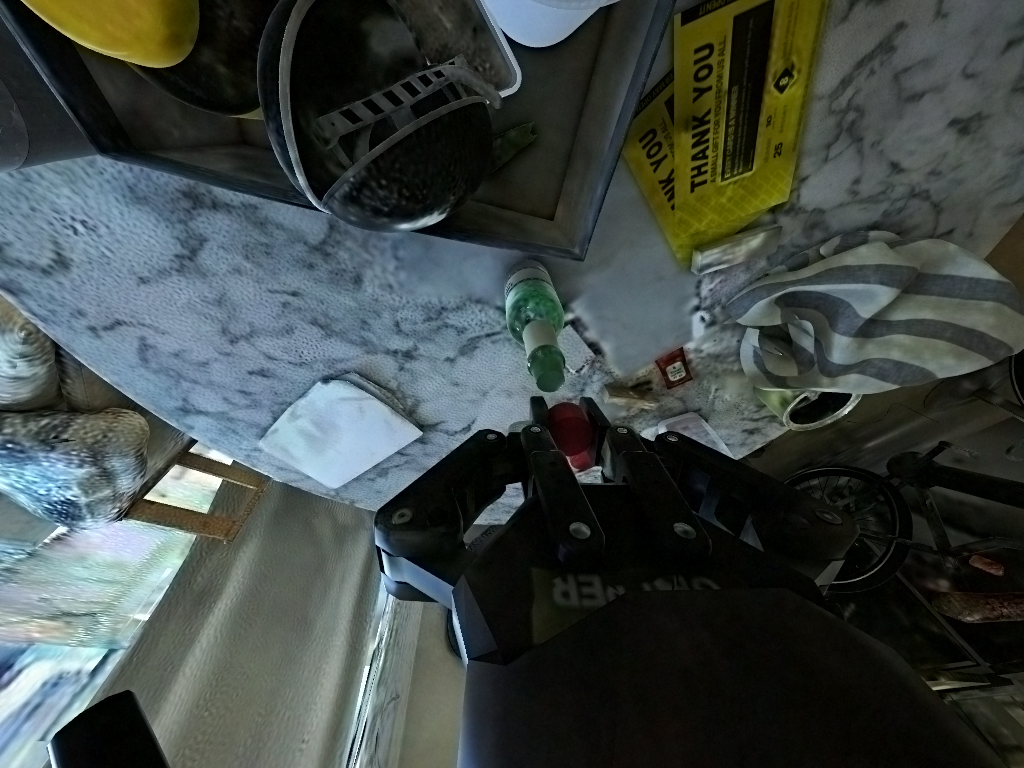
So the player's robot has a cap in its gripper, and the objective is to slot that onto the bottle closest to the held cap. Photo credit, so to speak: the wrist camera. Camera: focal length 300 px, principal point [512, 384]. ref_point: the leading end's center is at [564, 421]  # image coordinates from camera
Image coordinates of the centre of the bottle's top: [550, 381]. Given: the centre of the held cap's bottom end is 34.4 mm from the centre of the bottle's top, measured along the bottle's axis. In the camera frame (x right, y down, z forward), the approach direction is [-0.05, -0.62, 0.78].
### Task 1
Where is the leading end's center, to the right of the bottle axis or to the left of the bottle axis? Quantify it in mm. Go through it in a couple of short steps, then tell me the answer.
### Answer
Leading end at [564, 421], bottle at [550, 381]
Gap along the axis ≈ 34.4 mm
Pushed straight on, it lands at [554, 381]
Its miss has a component of 3.9 px right
Scale that way ≈ 1.63 px/mm
Offset = 3.9 / 1.63 = 2.4 mm
Final answer: 2.4 mm right

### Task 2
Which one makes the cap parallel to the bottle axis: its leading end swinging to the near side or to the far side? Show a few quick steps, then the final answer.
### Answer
Leading end at [564, 421]
10 mm back along its center line: [567, 432]
If it were straight, that would be at [568, 435]
The difference has a component of 3.1 px to the near side
At about 1.33 px/mm, that's 3.1 / 1.33 = 2.3 mm
Its rear end leans asin(2.3 / 10) = 13° that way, so its leading end points to the far side
Final answer: Near side
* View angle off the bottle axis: 39°
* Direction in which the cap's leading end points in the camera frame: [0.00, -0.43, 0.90]
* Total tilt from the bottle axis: 13°
